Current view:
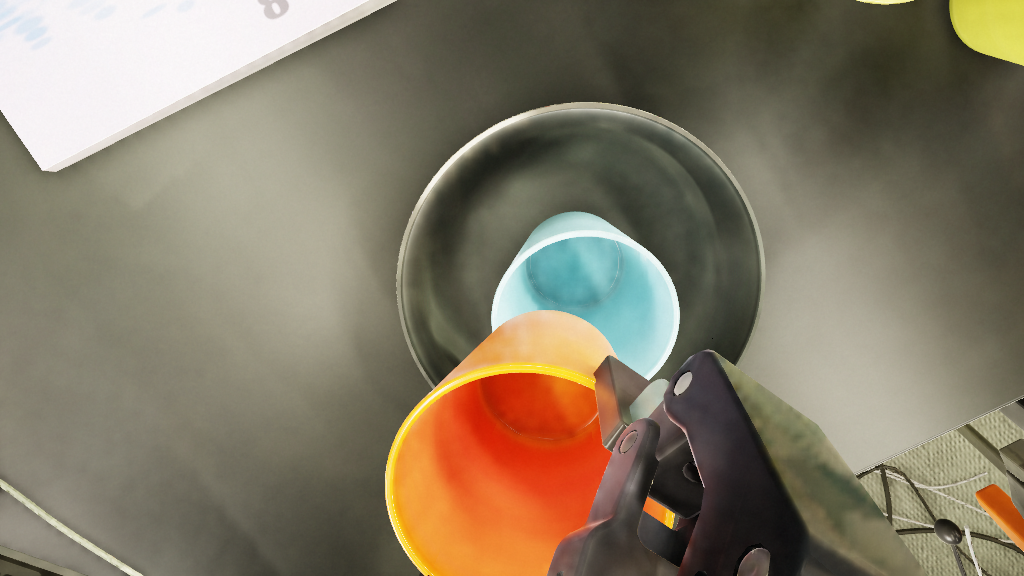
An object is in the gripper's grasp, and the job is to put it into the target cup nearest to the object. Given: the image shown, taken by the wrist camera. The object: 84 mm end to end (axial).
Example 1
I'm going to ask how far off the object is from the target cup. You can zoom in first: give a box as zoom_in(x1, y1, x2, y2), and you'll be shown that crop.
zoom_in(320, 136, 760, 576)
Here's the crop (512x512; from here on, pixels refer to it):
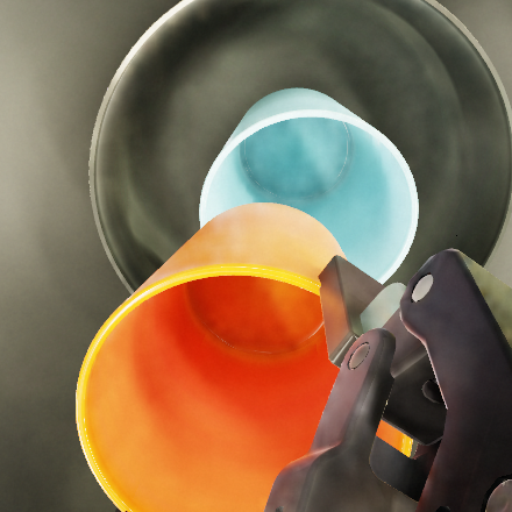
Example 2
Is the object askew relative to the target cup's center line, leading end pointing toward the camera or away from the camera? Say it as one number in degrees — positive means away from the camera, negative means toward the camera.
+4
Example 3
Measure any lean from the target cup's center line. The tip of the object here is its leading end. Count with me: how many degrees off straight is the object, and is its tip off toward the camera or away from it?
4 degrees, away from the camera.
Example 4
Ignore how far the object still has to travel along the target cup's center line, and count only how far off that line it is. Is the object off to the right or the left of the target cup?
It's off to the left.
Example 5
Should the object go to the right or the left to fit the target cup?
It should go to the right.
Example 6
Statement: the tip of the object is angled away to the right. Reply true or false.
true
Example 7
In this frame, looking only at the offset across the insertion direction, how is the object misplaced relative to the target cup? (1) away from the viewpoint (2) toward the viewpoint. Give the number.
1
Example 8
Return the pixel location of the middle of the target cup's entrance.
[308, 215]
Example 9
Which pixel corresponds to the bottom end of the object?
[264, 280]
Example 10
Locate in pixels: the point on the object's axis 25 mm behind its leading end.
[259, 313]
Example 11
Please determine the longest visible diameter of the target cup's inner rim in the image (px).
206
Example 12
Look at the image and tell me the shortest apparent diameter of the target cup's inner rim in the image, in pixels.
188
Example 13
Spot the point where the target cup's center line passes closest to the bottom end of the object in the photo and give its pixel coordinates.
[315, 251]
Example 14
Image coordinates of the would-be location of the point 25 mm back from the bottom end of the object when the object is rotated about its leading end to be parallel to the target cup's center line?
[266, 318]
